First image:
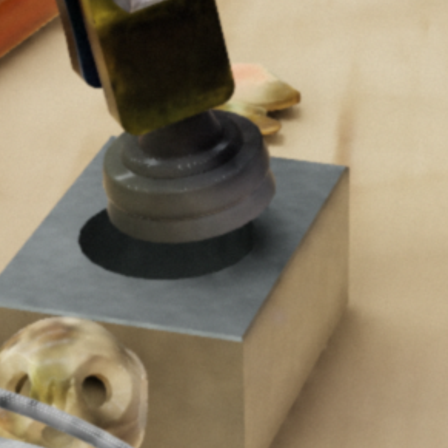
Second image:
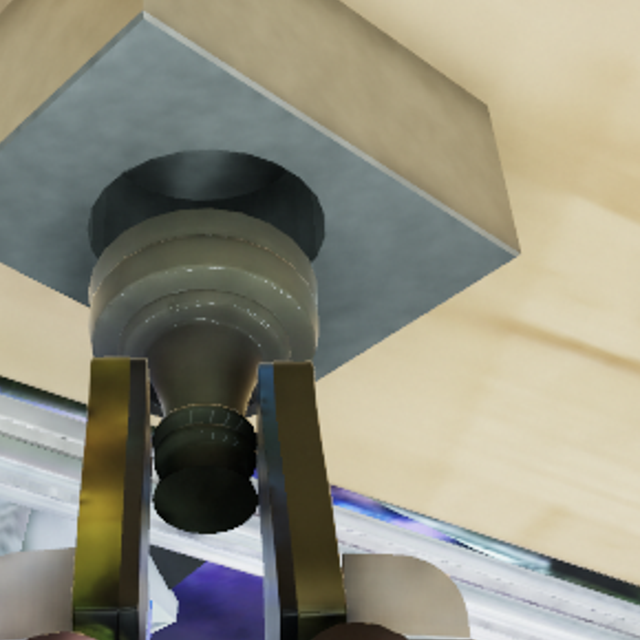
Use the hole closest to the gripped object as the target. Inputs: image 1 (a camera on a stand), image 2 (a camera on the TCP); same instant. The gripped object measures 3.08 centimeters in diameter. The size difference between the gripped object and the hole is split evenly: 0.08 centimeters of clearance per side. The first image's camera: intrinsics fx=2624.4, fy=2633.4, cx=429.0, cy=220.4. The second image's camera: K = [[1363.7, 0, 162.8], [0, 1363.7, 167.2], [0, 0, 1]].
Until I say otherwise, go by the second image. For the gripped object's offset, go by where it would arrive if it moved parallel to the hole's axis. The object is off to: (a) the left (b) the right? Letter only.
a
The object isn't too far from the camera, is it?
Yes, it is.
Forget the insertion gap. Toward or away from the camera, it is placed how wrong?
Too far away from the camera
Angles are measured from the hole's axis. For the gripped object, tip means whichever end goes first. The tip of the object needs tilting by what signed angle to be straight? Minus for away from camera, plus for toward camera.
+9°
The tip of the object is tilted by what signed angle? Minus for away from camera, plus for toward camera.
-9°
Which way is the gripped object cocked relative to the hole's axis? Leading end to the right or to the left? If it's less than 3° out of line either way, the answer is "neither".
neither
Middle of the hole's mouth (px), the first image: (168, 236)
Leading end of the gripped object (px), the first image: (191, 196)
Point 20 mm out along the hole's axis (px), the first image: (165, 137)
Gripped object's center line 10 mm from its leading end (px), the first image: (182, 149)
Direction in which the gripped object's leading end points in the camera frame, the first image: [0.11, 0.84, 0.53]
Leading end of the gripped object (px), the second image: (202, 296)
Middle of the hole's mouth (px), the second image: (206, 232)
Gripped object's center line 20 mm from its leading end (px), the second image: (204, 407)
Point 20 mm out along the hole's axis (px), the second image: (208, 352)
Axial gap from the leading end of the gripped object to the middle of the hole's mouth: 7 mm
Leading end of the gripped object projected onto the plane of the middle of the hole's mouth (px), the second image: (202, 254)
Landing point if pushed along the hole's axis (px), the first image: (192, 232)
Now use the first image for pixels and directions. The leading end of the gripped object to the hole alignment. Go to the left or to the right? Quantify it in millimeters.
5 mm left
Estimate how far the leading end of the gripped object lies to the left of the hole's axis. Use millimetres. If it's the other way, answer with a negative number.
-5
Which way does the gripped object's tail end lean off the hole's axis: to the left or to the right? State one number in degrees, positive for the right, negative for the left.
-8
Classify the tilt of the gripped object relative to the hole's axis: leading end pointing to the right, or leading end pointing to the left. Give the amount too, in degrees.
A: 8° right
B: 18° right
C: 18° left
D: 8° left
A
